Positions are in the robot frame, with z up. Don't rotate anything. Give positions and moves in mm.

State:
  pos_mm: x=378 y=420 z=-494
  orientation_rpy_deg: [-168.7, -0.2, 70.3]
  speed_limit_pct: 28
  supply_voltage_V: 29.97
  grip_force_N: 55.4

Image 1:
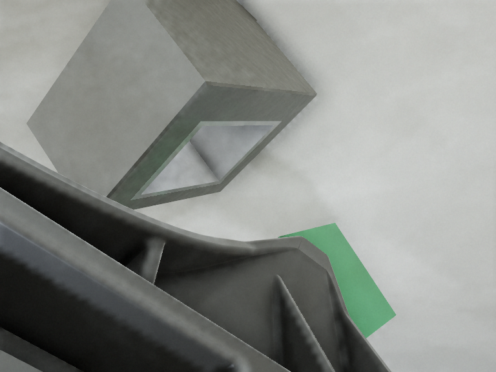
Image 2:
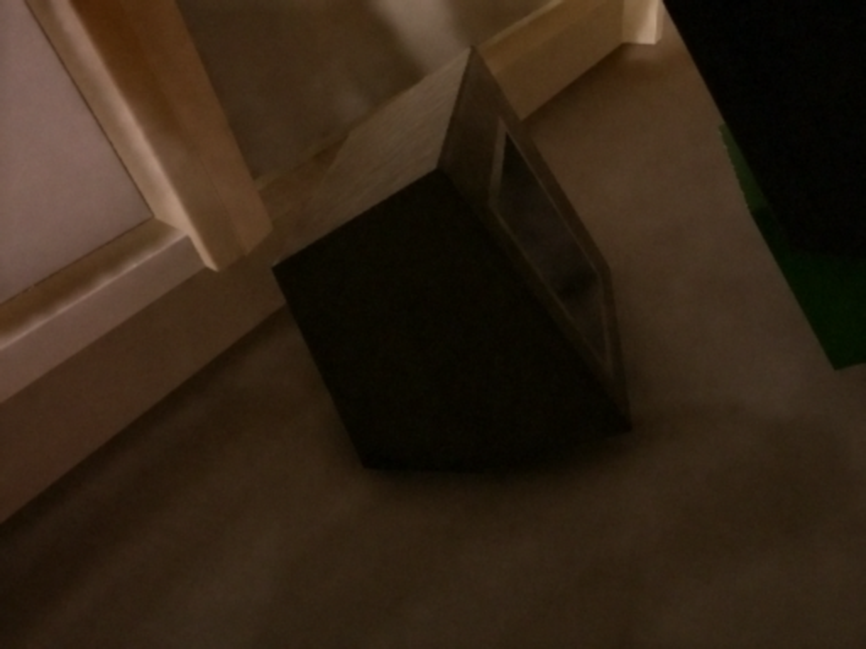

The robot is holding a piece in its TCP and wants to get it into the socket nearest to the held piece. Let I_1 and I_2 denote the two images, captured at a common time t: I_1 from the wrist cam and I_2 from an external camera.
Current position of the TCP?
x=378 y=420 z=-494
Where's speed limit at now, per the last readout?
28%
